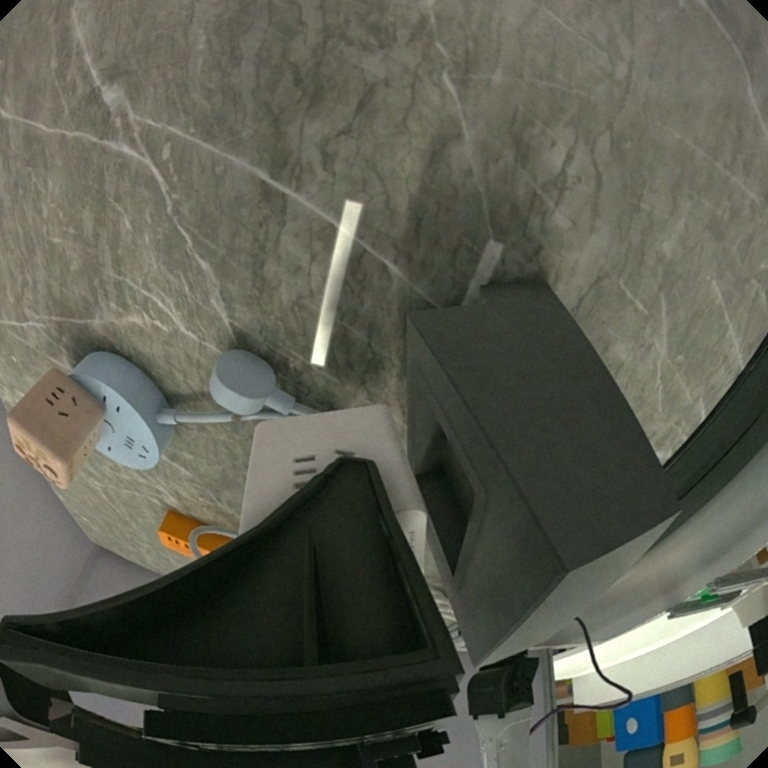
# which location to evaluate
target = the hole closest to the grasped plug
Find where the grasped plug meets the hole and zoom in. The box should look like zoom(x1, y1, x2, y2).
zoom(160, 240, 570, 650)
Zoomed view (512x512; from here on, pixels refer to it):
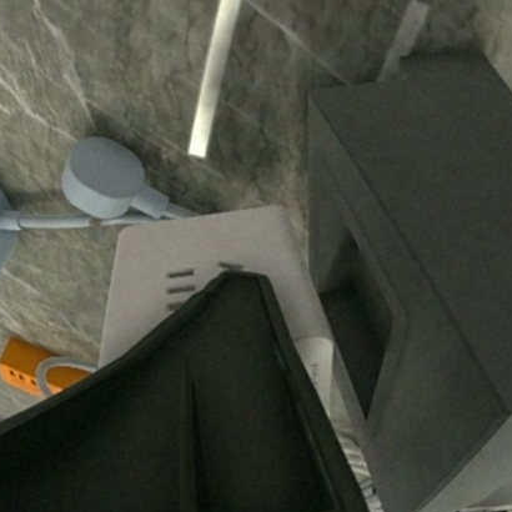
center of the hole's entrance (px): [345, 302]
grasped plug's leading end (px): [309, 323]
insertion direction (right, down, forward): [0.97, -0.16, 0.16]
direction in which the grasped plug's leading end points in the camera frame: [0.98, -0.14, 0.12]
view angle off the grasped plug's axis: 82°
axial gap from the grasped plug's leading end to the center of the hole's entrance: 12 mm
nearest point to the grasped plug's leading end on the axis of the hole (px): [310, 310]
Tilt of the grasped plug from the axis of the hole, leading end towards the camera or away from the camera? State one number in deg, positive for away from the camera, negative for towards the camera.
-1
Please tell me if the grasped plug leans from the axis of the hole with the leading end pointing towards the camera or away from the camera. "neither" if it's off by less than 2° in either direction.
neither
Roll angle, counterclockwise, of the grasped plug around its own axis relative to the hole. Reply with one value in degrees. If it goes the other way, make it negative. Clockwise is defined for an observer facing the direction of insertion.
5
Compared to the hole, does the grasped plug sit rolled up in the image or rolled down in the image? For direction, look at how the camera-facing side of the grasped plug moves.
up
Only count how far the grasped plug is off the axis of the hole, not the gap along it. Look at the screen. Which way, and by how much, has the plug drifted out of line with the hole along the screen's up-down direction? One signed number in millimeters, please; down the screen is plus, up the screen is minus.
+4 mm
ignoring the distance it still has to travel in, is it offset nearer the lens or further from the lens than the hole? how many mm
further from the lens, 6 mm
